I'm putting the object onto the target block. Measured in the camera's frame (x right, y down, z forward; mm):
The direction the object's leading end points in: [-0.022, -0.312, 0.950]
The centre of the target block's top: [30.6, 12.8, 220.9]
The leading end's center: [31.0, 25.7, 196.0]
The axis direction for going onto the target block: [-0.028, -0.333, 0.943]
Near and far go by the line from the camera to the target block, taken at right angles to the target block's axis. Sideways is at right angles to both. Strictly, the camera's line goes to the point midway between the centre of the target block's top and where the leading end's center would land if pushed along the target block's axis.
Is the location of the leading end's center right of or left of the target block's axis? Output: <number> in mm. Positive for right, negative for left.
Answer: -1.9

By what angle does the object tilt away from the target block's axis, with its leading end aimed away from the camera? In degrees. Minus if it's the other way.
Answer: 1

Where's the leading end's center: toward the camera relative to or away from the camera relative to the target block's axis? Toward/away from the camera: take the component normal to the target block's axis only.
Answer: away
